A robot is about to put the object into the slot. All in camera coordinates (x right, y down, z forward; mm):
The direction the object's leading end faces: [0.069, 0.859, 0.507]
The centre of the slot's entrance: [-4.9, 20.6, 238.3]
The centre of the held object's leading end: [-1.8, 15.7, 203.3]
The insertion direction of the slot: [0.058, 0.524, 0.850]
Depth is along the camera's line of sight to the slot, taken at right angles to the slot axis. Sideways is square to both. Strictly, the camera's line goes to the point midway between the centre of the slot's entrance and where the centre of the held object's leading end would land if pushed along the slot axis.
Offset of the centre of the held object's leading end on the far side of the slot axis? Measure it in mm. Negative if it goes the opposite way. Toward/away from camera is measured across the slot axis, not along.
-14.7
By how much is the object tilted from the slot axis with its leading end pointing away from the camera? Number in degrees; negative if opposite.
-28
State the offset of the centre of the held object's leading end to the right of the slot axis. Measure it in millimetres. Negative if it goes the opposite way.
2.8
